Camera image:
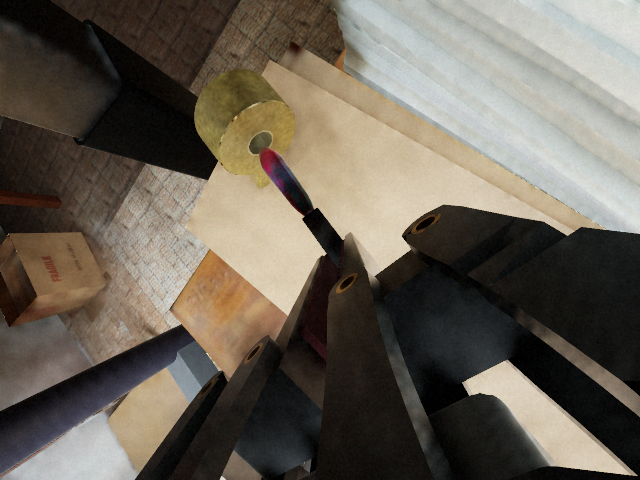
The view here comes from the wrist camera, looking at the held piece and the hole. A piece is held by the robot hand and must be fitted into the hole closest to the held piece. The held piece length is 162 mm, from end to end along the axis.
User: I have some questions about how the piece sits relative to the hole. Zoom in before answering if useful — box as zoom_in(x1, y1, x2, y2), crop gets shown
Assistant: zoom_in(210, 90, 320, 200)
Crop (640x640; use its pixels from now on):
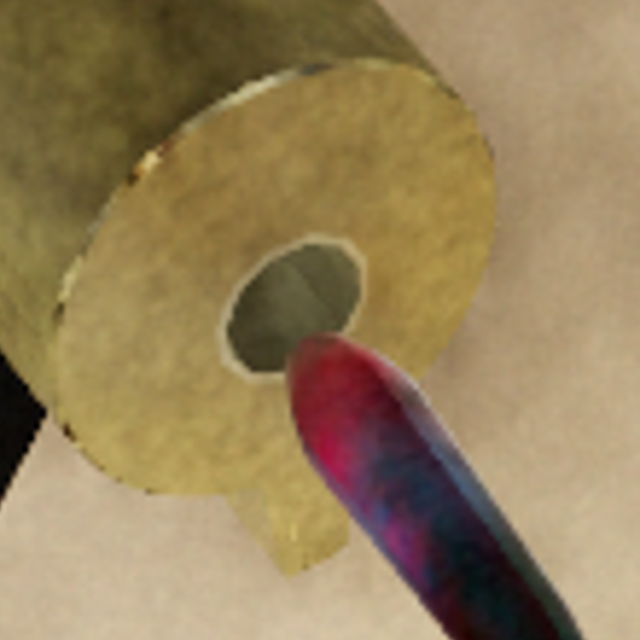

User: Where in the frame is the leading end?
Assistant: (319, 365)

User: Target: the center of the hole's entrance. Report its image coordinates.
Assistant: (295, 311)

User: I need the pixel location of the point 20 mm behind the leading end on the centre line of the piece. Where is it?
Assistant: (398, 471)

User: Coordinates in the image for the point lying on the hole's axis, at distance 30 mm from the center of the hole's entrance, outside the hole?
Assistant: (432, 481)

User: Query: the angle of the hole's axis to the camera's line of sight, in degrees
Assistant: 54

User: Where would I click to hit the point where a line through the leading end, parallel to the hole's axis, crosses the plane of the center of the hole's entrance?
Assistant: (275, 310)

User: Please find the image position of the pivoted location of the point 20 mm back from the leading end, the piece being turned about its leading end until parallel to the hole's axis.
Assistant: (413, 481)

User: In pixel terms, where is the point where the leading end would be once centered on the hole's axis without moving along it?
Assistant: (339, 365)

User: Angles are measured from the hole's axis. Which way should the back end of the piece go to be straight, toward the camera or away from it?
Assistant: Away from the camera, by 10°.

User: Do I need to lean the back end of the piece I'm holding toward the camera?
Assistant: No.

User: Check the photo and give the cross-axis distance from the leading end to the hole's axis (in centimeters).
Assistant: 0.33
